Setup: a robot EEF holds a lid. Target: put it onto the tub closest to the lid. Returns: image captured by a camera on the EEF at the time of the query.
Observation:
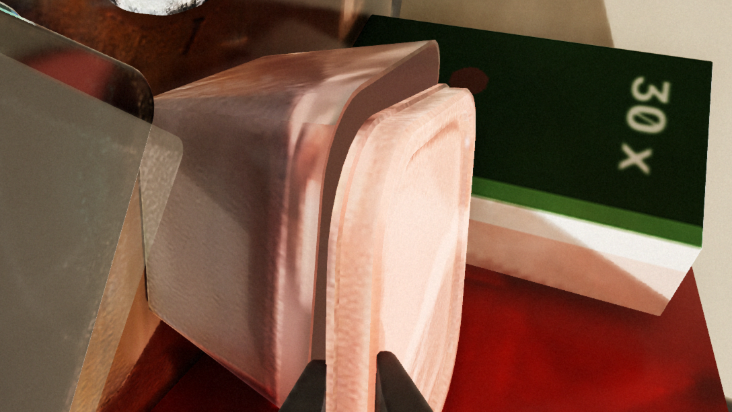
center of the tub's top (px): (382, 218)
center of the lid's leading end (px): (402, 292)
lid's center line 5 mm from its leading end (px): (420, 296)
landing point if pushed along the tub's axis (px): (353, 278)
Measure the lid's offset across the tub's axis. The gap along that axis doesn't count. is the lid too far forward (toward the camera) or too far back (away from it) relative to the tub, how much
too far forward, 14.2 mm
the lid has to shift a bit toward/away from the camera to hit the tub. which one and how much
away, 14.2 mm
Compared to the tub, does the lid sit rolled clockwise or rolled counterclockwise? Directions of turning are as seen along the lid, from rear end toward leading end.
clockwise
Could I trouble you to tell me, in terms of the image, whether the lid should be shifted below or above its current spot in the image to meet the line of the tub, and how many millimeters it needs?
Above, 18.7 mm
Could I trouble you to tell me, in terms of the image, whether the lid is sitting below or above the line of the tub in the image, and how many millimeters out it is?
Below, 18.7 mm
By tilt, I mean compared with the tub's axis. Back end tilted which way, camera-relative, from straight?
Toward the camera.
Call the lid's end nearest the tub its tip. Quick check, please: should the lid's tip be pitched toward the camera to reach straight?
Yes
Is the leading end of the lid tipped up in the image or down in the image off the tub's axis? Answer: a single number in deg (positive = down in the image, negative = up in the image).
6.3
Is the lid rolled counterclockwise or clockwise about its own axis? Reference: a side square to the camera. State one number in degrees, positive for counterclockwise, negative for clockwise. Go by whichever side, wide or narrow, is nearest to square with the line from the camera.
26.8
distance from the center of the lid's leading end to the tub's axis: 23.5 mm
